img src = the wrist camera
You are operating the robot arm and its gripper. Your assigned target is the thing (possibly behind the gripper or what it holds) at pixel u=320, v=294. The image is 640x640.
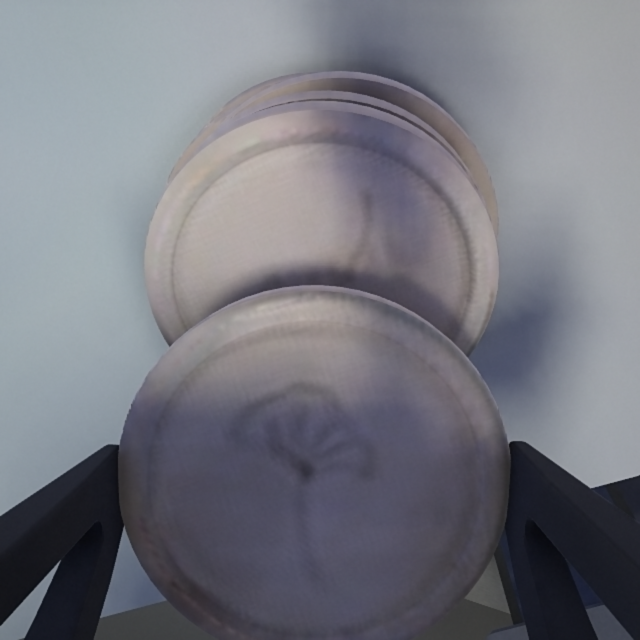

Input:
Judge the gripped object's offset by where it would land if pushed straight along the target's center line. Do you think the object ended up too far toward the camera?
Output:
No

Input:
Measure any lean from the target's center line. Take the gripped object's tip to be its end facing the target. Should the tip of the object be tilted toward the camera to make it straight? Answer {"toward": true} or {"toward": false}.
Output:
{"toward": true}

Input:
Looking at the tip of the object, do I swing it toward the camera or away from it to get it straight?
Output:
Toward
